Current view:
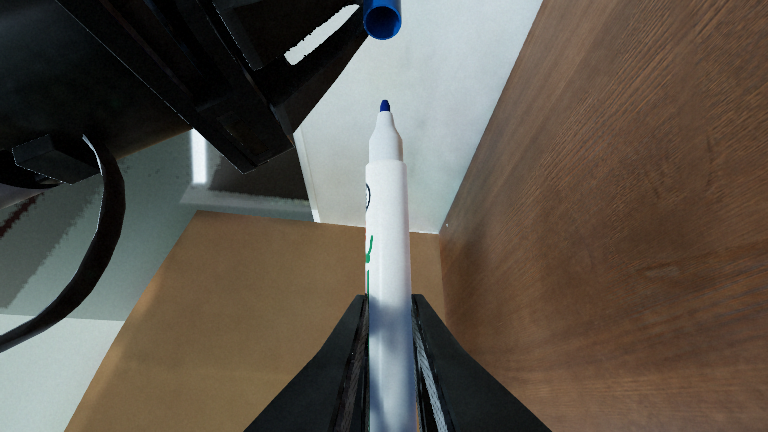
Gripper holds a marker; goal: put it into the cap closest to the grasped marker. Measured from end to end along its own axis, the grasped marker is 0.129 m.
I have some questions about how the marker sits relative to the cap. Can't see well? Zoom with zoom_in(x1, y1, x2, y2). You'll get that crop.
zoom_in(250, 0, 510, 260)
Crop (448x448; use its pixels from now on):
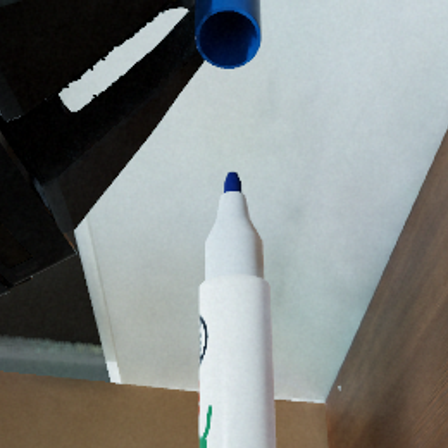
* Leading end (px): (232,172)
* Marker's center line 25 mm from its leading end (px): (234,276)
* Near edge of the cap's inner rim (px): (228,10)
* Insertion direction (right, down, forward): [0.00, -0.96, 0.27]
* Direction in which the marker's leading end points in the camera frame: [-0.02, -0.98, 0.18]
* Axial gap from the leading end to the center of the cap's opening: 30.0 mm
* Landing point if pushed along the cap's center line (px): (232,68)
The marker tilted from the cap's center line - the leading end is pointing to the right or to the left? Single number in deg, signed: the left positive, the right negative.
1
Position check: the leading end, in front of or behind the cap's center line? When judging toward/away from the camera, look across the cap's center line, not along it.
Behind
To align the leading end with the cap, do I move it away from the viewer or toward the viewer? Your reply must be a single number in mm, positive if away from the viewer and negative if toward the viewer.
-7.3
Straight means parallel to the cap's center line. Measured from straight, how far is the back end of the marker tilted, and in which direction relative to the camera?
6°, away from the camera
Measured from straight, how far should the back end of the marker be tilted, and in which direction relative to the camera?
6°, toward the camera
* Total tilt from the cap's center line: 6°
